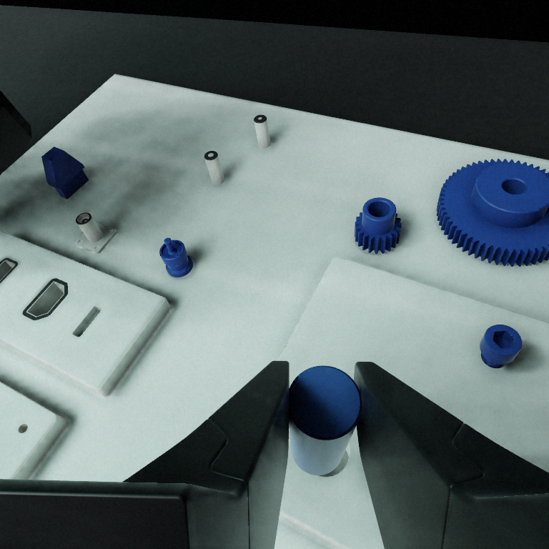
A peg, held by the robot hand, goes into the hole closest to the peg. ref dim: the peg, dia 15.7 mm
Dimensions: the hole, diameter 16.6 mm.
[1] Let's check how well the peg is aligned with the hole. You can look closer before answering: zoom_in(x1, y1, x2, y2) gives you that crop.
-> zoom_in(170, 299, 420, 549)
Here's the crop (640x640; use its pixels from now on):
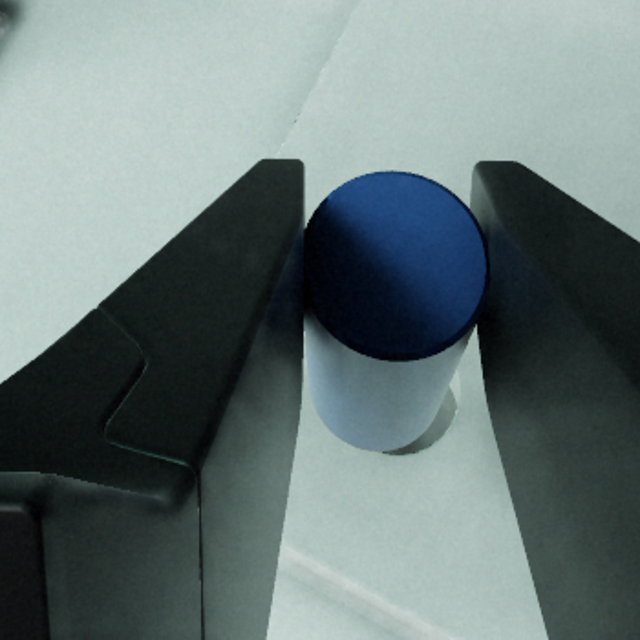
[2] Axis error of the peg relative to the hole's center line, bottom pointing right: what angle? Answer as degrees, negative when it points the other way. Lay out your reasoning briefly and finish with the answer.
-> Bottom at (375, 379)
30 mm back along its center line: (385, 317)
If it were straight, that would be at (360, 293)
The difference has a component of 23.9 px right
At about 10.4 px/mm, that's 23.9 / 10.4 = 2.3 mm
Its rear end leans asin(2.3 / 30) = 4° that way, so its bottom points left
Final answer: -4
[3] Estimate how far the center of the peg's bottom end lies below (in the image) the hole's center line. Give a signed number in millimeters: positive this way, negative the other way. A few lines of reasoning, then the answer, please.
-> Bottom at (375, 379), hole at (396, 388)
Gap along the axis ≈ 24.7 mm
Pushed straight in, it lands at (384, 431)
Its miss has a component of 42.0 px toward the bottom of the picture
Scale that way ≈ 7.72 px/mm
Offset = 42.0 / 7.72 = 5.4 mm
Final answer: +5.4
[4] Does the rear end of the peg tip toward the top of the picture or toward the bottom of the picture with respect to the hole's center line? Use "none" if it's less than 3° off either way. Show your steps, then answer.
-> Bottom at (375, 379)
30 mm back along its center line: (385, 317)
If it were straight, that would be at (360, 293)
The difference has a component of 24.0 px toward the bottom of the picture
At about 10.33 px/mm, that's 24.0 / 10.33 = 2.3 mm
Its rear end leans asin(2.3 / 30) = 4° that way, so its bottom points toward the top of the picture
Final answer: Down
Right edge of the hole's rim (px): (459, 386)
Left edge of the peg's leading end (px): (308, 381)
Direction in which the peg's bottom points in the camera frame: [0.05, 0.52, 0.85]
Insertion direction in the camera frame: [0.12, 0.58, 0.80]
